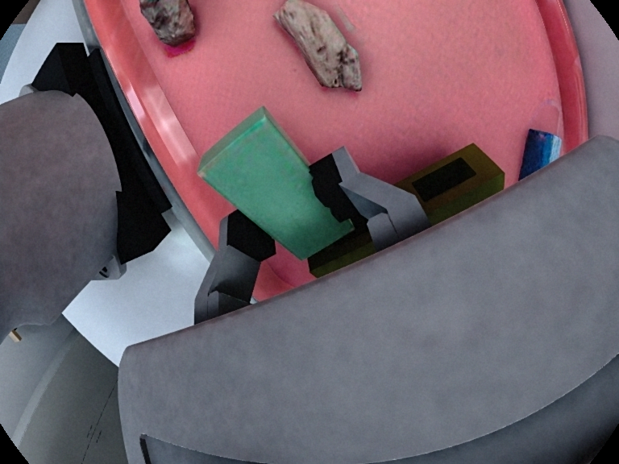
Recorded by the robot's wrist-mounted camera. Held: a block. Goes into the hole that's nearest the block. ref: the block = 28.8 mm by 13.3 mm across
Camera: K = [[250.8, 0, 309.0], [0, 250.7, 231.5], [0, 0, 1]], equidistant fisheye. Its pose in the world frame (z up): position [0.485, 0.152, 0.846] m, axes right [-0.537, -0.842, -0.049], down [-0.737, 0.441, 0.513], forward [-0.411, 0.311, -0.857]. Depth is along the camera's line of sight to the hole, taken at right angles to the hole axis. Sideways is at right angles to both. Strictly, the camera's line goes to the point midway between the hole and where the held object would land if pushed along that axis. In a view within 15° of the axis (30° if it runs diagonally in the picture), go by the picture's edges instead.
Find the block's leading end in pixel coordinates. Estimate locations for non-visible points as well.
(324, 236)
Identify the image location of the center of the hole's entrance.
(349, 227)
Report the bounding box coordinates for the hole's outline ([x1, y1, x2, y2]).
[320, 203, 381, 252]
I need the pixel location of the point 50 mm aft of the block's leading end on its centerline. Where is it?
(252, 161)
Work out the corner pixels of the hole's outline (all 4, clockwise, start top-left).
(320, 230), (372, 203), (381, 224), (325, 252)
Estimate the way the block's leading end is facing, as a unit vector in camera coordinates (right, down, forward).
[0.52, 0.52, 0.67]
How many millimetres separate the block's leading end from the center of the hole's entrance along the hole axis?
7.5 mm
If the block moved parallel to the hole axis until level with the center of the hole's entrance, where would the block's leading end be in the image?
(331, 243)
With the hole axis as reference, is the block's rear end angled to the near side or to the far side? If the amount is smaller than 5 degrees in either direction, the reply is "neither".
neither
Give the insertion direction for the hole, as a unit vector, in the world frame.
[-0.94, 0.00, -0.35]
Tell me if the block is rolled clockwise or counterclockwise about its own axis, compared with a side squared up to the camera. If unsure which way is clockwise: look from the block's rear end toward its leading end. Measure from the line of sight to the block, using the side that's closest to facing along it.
clockwise
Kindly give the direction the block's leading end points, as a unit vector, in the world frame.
[-0.94, 0.00, -0.34]
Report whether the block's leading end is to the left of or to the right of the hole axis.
left
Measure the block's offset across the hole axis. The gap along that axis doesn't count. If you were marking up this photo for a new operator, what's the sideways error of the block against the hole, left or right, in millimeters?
Left, 11.7 mm
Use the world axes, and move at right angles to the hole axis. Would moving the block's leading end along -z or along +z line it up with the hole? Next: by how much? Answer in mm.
-z, 4.1 mm
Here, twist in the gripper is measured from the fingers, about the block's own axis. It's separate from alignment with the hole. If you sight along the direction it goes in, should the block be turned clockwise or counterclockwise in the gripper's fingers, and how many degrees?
Clockwise, 7.0 degrees
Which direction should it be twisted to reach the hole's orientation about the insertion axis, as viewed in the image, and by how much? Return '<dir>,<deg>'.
clockwise,5.5
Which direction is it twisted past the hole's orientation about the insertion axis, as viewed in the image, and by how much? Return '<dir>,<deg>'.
counterclockwise,5.5
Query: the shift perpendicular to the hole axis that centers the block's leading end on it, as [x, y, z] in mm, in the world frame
[1.5, -10.9, -4.1]
